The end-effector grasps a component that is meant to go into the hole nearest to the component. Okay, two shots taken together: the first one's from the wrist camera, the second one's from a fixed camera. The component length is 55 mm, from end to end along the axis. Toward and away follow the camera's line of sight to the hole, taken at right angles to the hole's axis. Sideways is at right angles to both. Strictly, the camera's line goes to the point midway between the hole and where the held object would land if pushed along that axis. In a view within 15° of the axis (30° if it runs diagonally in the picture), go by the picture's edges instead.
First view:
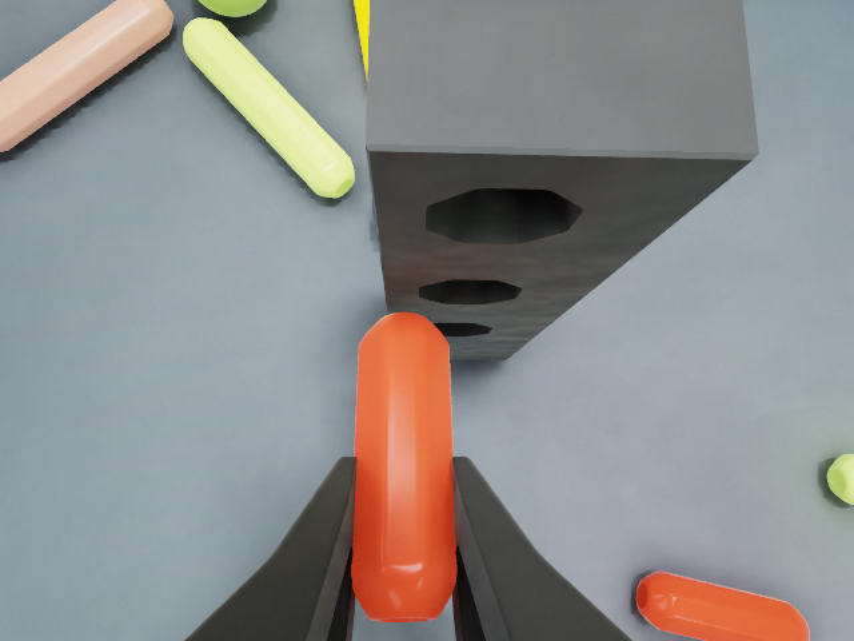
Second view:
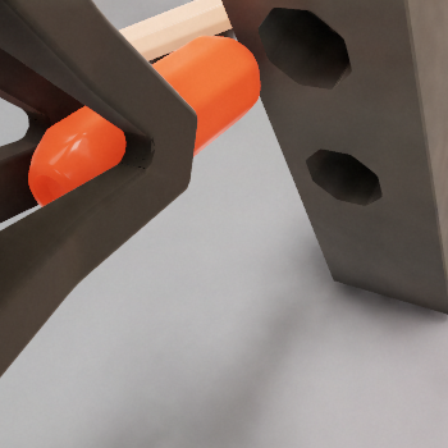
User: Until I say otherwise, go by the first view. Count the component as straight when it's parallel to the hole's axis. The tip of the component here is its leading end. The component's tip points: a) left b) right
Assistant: a

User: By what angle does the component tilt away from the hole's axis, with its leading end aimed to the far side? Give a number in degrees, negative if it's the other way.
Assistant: 19

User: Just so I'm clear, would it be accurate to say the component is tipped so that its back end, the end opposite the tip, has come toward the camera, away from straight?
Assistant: Yes
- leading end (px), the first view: (404, 325)
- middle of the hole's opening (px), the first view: (469, 293)
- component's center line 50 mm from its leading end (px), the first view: (403, 589)
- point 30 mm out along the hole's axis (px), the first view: (470, 440)
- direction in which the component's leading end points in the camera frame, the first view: [-0.02, -0.87, 0.50]
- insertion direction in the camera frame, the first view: [0.01, -0.98, 0.20]
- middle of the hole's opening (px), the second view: (304, 50)
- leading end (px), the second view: (237, 65)
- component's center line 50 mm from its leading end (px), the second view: (73, 182)
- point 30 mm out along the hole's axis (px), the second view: (236, 152)
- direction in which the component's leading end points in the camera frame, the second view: [0.48, -0.56, 0.68]
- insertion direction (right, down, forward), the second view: [0.43, -0.78, 0.45]
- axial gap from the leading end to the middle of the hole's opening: 7 mm
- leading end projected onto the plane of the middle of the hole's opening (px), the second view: (252, 45)
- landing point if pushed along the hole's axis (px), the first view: (404, 292)

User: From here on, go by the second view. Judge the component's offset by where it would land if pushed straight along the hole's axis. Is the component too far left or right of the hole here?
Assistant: left

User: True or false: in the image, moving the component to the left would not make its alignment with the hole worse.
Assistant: False
